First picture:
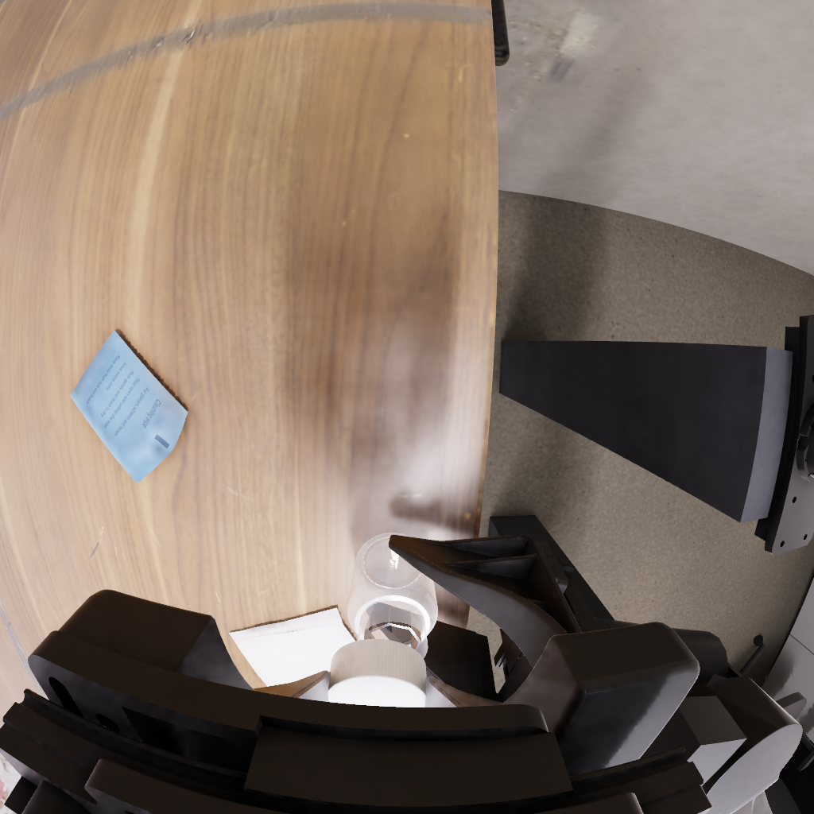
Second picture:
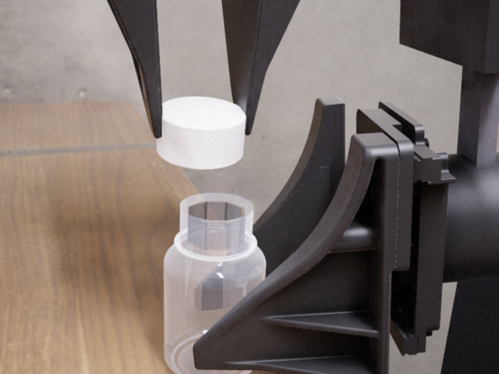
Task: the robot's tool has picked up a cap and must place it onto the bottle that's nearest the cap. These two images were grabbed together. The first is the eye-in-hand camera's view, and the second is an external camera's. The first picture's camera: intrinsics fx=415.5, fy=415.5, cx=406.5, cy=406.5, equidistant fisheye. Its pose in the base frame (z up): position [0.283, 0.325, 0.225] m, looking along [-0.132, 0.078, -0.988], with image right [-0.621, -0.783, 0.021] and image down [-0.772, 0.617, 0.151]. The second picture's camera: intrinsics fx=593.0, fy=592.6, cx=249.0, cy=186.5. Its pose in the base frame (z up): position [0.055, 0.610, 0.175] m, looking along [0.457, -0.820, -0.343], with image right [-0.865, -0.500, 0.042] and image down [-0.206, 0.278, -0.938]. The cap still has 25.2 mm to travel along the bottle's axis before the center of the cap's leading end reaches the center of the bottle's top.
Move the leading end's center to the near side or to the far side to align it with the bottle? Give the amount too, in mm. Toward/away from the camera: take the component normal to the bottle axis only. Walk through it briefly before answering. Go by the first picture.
The first picture: leading end at (378, 667), bottle at (392, 644)
The second picture: leading end at (200, 150), bottle at (216, 211)
Let g be the gap along the axis, d the offset away from the first picture's camera, and s the offset to the right in the first picture
s ≈ -5.4 mm
In the first picture it looks 9.8 mm out along the axis: 0.66 g + 0.75 d + 0.02 s = 9.8
In the second picture it looks 26.0 mm out along the axis: 0.92 g - 0.37 d + 0.11 s = 26.0
Solving: g = 25.3 mm, d = -9.0 mm
=> Far side, 9.0 mm
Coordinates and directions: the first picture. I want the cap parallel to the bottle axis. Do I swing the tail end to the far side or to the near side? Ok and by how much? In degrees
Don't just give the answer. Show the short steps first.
Leading end at (378, 667)
10 mm back along its center line: (377, 687)
If it were straight, that would be at (377, 685)
The difference has a component of 2.5 px to the far side
At about 1.69 px/mm, that's 2.5 / 1.69 = 1.5 mm
Its tail end leans asin(1.5 / 10) = 9° that way, so its leading end points to the near side
=> Near side, 9 deg
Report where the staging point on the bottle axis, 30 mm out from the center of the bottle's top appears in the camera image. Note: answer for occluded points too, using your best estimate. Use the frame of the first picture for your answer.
(391, 691)
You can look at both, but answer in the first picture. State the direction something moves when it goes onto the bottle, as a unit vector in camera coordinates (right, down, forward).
[-0.02, -0.15, 0.99]
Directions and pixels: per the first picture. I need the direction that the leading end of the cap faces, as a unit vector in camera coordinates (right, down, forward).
[-0.01, -0.29, 0.96]
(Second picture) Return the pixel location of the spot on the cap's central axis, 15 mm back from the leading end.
(201, 117)
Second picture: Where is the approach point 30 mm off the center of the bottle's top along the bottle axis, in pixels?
(218, 144)
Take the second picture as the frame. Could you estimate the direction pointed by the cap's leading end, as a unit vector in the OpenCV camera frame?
[-0.09, 0.88, 0.47]
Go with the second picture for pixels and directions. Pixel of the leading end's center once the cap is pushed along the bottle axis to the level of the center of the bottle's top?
(199, 204)
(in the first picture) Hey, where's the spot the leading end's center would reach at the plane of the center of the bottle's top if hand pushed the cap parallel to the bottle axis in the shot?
(380, 629)
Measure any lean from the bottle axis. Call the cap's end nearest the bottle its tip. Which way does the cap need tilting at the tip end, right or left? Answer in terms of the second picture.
Right
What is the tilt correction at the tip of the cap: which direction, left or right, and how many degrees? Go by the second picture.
Right, 2°
